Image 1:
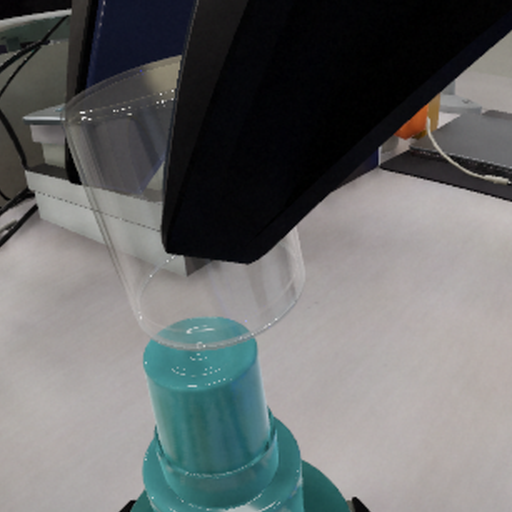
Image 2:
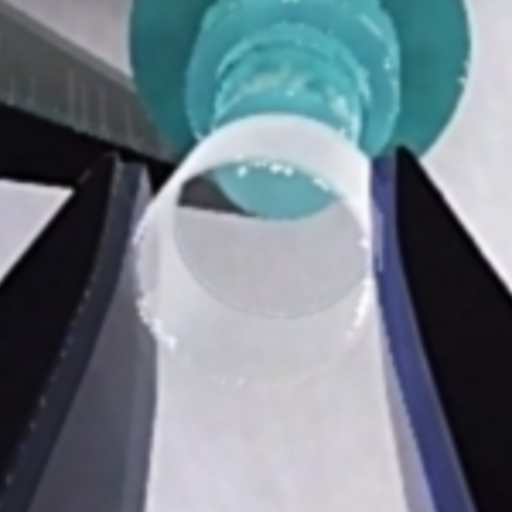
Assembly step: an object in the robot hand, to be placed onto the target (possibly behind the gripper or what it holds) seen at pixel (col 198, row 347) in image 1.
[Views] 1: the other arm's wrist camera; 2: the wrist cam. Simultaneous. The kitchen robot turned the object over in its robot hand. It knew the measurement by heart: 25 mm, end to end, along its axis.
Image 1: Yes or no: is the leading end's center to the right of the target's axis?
yes
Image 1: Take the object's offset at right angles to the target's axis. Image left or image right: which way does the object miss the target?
Image right
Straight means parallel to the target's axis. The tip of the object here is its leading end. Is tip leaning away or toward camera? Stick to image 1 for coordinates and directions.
away
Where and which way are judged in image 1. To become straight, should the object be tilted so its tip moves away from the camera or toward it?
It should be tilted so its tip moves toward the camera.
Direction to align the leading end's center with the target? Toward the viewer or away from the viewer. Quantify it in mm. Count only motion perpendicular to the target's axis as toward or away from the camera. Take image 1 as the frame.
toward, 1.6 mm
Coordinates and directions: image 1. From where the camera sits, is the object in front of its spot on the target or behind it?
behind
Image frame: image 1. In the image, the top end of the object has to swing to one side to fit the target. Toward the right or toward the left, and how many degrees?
Toward the right, 9°
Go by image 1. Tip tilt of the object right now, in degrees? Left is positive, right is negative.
-9°
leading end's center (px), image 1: (218, 286)
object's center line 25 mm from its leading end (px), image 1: (157, 77)
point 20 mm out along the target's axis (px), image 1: (177, 192)
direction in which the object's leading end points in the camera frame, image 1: [0.16, 0.75, 0.65]
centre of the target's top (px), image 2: (281, 157)
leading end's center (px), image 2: (278, 217)
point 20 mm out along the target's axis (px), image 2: (268, 230)
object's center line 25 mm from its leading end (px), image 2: (253, 275)
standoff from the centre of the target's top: 7.4 mm
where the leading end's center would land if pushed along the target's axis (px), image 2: (282, 190)
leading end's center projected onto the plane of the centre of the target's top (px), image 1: (223, 336)
